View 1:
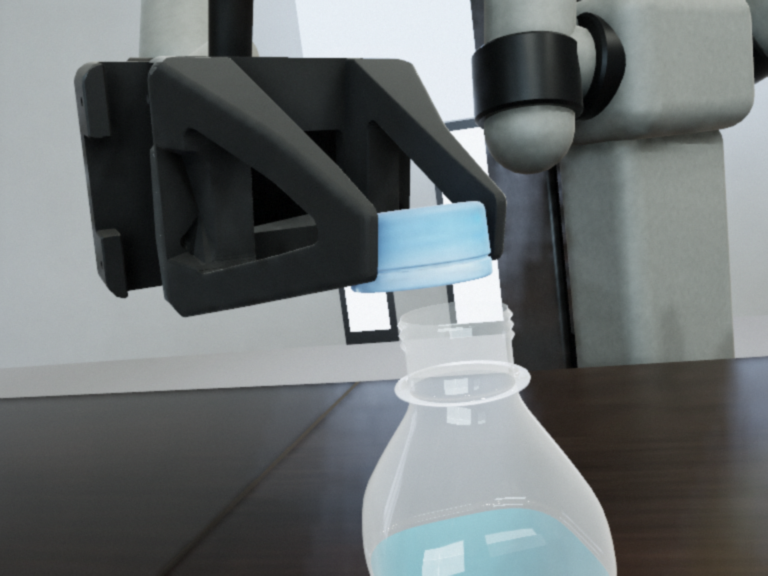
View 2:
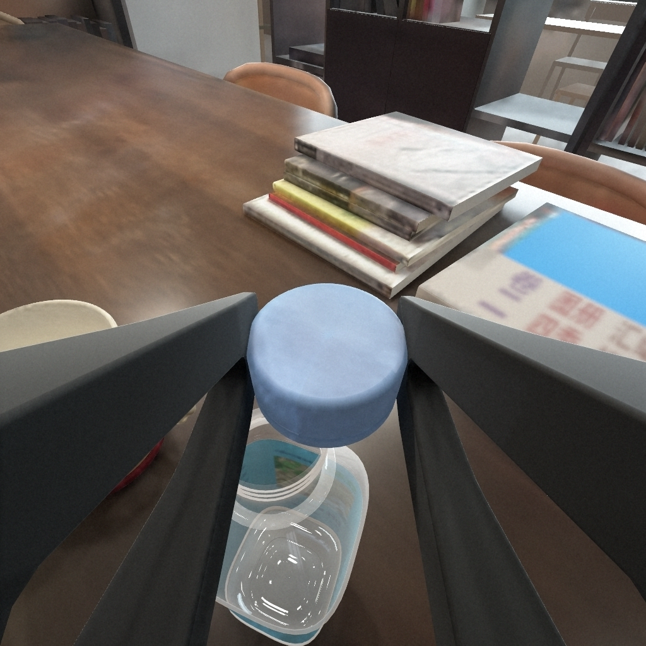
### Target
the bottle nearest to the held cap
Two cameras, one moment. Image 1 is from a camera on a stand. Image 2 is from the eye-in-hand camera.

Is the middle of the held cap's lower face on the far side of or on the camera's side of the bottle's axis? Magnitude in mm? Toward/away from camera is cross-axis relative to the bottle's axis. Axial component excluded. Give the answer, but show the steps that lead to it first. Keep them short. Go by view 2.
View 2: lower end at (325, 380), bottle at (270, 428)
View 1: lower end at (421, 282), bottle at (453, 314)
Let g be the gap along the axis, d the offset away from view 2's camera, and s the offset to the right in view 2
s ≈ 12.3 mm
In view 2 it looks 8.2 mm out along the axis: 0.48 g + 0.87 d - 0.13 s = 8.2
In view 1 it looks 7.7 mm out along the axis: 0.98 g - 0.15 d - 0.13 s = 7.7
Solving: g = 10.3 mm, d = 5.6 mm
Final answer: far side, 5.6 mm

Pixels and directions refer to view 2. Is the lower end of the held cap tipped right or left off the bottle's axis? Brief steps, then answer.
Lower end at (325, 380)
10 mm back along its center line: (326, 352)
If it were straight, that would be at (328, 350)
The difference has a component of 1.8 px left
At about 5.03 px/mm, that's 1.8 / 5.03 = 0.4 mm
Its back end leans asin(0.4 / 10) = 2° that way, so its lower end points right
Final answer: right

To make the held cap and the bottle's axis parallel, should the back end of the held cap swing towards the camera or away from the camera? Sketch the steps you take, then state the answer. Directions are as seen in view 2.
Lower end at (325, 380)
10 mm back along its center line: (326, 352)
If it were straight, that would be at (328, 350)
The difference has a component of 2.1 px towards the camera
At about 3.88 px/mm, that's 2.1 / 3.88 = 0.5 mm
Its back end leans asin(0.5 / 10) = 3° that way, so its lower end points away from the camera
Final answer: away

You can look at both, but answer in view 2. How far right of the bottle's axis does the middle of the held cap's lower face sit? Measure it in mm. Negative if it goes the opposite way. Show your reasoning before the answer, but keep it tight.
Lower end at (325, 380), bottle at (270, 428)
Gap along the axis ≈ 10.3 mm
Pushed straight on, it lands at (323, 406)
Its miss has a component of 53.3 px right
Scale that way ≈ 4.32 px/mm
Offset = 53.3 / 4.32 = 12.3 mm
Final answer: 12.3

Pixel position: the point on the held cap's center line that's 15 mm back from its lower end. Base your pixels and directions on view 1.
(413, 213)

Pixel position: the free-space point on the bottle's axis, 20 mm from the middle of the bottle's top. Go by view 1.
(444, 229)

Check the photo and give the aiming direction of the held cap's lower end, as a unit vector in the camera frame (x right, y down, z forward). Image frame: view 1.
[0.13, 0.99, 0.09]

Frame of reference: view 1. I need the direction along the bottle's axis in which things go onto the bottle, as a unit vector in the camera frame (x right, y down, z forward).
[0.13, 0.98, 0.15]

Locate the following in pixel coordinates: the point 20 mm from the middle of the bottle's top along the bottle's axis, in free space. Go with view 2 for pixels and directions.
(264, 375)

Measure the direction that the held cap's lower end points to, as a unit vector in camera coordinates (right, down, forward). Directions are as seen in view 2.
[-0.02, 0.66, 0.75]

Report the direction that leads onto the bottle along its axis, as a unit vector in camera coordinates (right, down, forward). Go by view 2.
[-0.05, 0.70, 0.71]

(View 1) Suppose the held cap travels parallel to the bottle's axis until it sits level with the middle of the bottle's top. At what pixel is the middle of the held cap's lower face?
(427, 328)
